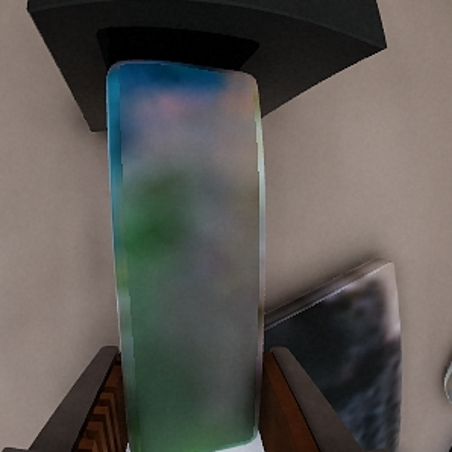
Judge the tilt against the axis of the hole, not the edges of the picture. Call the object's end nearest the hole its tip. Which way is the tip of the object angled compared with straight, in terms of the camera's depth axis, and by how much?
Away from the camera, 9°
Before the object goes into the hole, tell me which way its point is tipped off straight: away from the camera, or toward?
Away
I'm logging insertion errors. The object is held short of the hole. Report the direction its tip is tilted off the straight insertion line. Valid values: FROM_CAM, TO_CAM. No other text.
FROM_CAM
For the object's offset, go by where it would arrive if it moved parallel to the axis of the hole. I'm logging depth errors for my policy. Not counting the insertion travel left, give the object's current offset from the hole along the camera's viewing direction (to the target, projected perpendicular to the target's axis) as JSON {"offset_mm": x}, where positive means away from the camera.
{"offset_mm": 5.0}
